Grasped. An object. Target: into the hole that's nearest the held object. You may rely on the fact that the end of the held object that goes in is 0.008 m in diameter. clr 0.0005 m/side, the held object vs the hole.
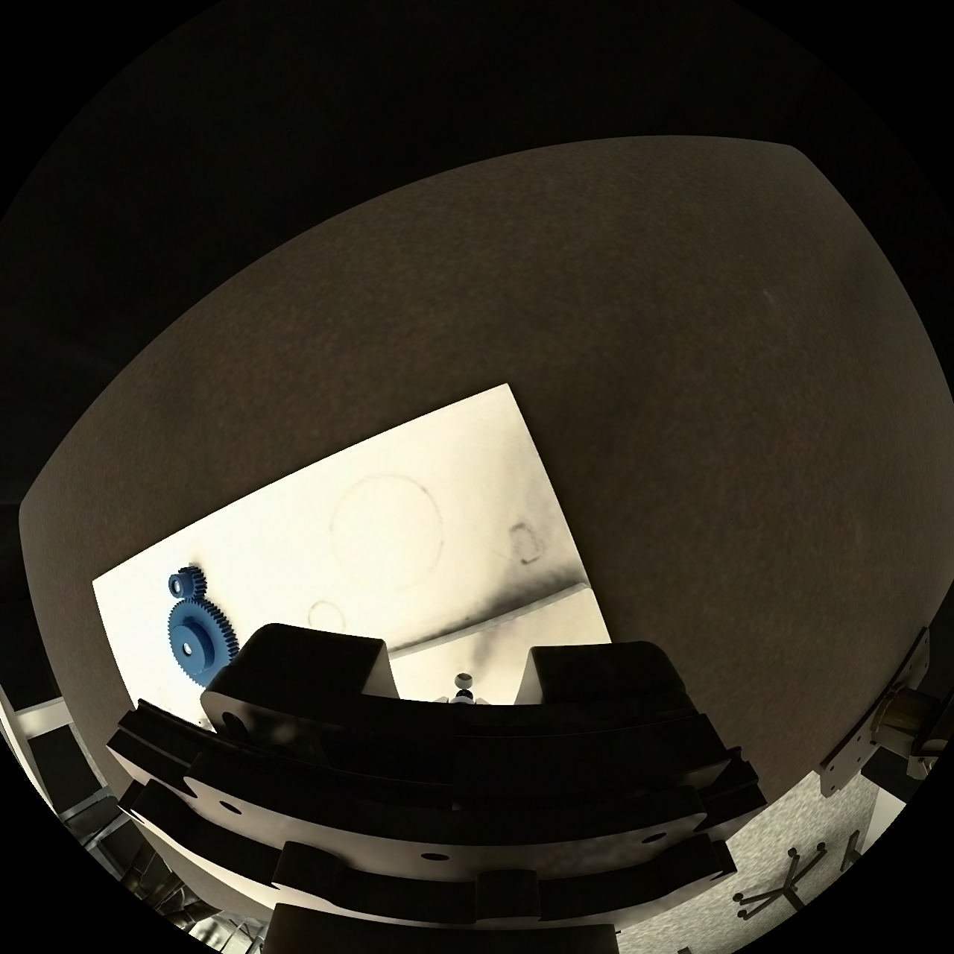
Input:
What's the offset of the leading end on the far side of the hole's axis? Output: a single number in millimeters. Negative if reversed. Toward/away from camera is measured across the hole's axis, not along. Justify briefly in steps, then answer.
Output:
Leading end at x=464, y=696, hole at x=463, y=681
Gap along the axis ≈ 12.5 mm
Pushed straight in, it lands at x=466, y=685
Its miss has a component of 3.9 px away from the camera
Scale that way ≈ 1.73 px/mm
Offset = 3.9 / 1.73 = 2.3 mm
So: 2.3
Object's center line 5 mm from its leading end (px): x=463, y=700
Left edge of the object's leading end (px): x=455, y=695
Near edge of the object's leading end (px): x=465, y=688
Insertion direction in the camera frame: [0.04, 0.11, 0.99]
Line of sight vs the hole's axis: 26°
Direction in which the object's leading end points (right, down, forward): [0.03, 0.26, 0.97]
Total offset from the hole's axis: 2.7 mm
